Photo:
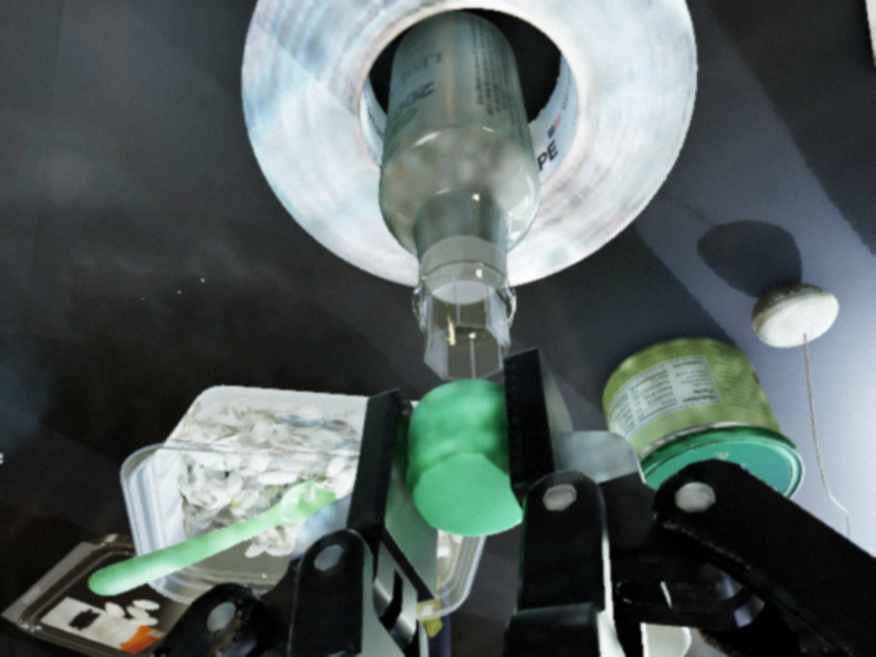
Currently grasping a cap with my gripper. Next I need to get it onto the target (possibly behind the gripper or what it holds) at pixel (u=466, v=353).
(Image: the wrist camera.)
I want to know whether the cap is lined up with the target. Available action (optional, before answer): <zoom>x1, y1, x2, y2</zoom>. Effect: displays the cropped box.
<zoom>360, 190, 730, 560</zoom>
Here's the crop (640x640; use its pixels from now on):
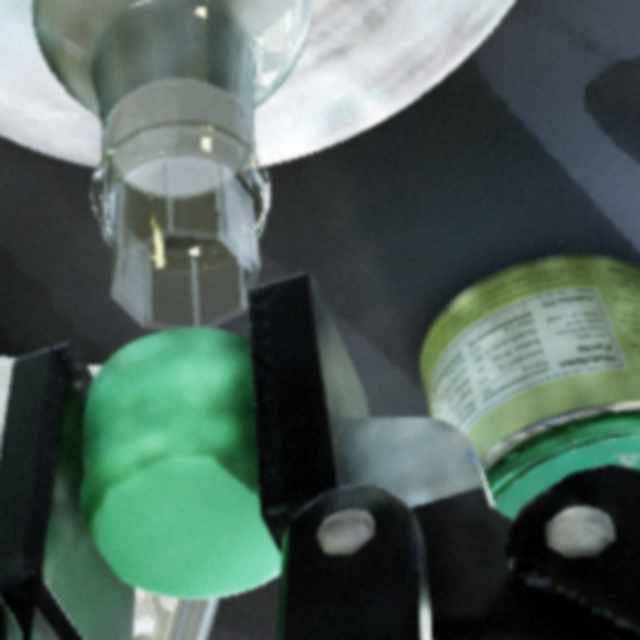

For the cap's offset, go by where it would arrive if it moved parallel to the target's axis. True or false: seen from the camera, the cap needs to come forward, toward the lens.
False

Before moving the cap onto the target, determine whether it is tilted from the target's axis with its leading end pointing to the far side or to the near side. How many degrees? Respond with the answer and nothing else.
Far side, 6 degrees
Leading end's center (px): [192, 407]
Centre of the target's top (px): [184, 283]
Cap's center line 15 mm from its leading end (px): [196, 503]
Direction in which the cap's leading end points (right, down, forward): [0.00, -0.59, 0.80]
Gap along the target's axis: 0.0249 m
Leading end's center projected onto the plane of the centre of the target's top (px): [185, 263]
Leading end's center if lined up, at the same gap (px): [191, 426]
